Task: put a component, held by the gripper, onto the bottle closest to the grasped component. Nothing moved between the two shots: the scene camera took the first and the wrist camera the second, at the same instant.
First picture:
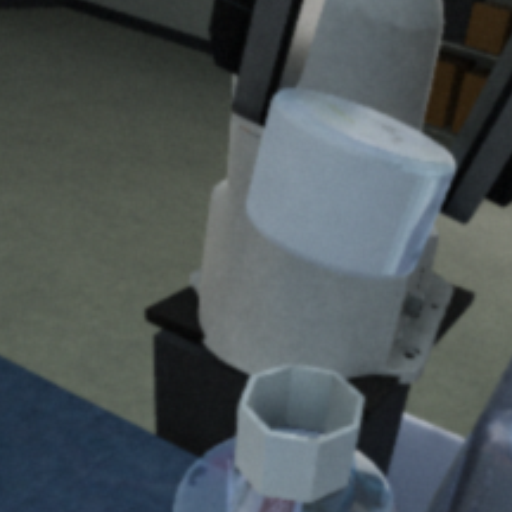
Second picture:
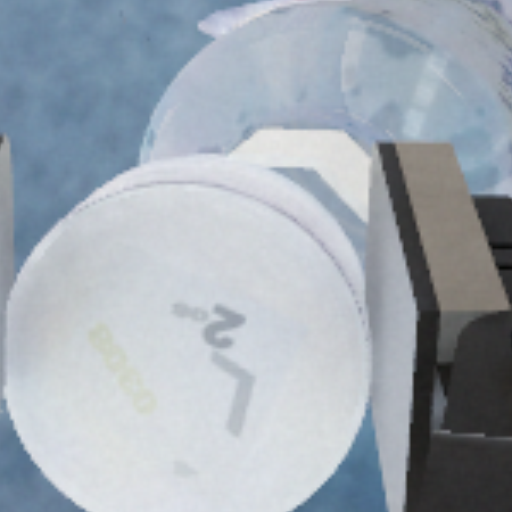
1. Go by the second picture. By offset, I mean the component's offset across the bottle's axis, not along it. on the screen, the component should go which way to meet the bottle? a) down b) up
a
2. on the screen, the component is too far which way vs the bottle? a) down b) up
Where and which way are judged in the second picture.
b
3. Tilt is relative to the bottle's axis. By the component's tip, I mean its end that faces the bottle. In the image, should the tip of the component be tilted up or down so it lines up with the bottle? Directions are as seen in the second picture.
up
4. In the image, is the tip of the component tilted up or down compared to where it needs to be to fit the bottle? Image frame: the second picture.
down
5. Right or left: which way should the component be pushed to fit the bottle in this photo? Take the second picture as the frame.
It should be pushed to the left.
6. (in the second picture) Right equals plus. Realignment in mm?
-1 mm
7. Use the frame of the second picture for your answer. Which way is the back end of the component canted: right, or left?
It's canted right.
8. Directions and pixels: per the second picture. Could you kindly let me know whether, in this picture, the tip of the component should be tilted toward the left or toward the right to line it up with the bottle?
The tip should be tilted toward the right.
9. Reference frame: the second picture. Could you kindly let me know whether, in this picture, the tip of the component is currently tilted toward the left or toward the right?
The tip is tilted toward the left.
